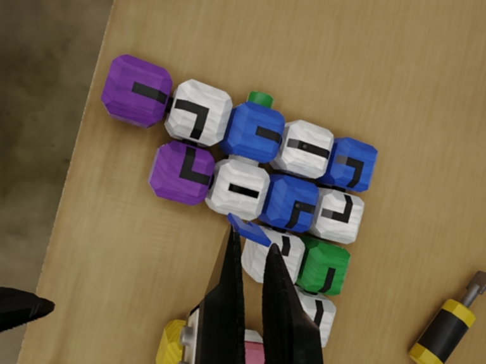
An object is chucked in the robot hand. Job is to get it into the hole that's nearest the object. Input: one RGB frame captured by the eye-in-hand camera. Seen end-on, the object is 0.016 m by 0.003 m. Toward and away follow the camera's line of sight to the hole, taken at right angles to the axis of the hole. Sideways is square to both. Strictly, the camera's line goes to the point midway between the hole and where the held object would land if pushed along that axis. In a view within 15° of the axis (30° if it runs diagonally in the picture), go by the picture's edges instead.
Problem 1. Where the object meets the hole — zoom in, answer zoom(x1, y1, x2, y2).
zoom(160, 160, 260, 260)
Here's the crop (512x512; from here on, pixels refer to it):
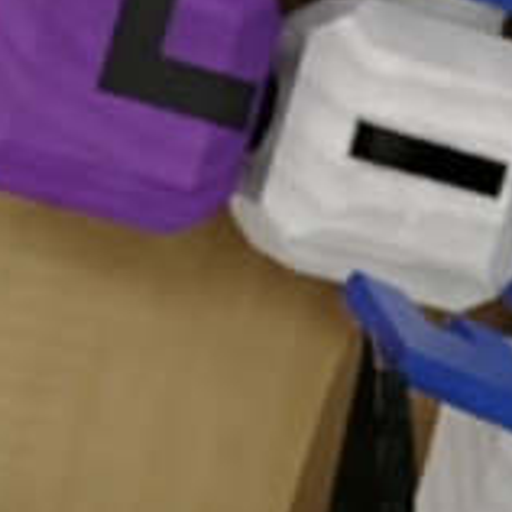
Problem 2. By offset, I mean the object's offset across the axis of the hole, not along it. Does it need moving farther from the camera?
Yes.
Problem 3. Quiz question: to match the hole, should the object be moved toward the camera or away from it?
Away from it
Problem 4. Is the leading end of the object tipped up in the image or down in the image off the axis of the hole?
up
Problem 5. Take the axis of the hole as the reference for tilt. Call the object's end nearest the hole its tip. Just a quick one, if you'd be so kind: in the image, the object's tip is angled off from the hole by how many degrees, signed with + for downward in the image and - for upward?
-11°
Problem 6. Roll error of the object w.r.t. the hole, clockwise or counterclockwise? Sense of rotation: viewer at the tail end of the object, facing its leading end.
clockwise
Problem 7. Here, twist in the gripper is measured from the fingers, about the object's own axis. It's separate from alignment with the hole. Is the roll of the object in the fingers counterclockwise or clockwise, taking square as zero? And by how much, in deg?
clockwise, 8°
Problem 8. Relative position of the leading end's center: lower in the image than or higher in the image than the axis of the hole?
lower
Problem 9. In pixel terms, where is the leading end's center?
(414, 305)
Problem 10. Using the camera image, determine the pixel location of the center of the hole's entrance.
(431, 160)
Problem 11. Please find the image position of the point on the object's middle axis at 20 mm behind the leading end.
(476, 391)
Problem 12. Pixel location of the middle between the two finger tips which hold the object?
(455, 378)
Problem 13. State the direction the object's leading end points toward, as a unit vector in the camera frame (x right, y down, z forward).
[-0.26, -0.25, 0.93]
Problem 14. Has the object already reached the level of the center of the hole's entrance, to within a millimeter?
no
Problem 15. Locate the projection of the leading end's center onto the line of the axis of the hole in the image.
(487, 175)
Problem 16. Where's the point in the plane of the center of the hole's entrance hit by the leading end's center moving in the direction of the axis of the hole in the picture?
(364, 278)
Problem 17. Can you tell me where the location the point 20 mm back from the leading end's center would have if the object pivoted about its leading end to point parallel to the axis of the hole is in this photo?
(490, 345)
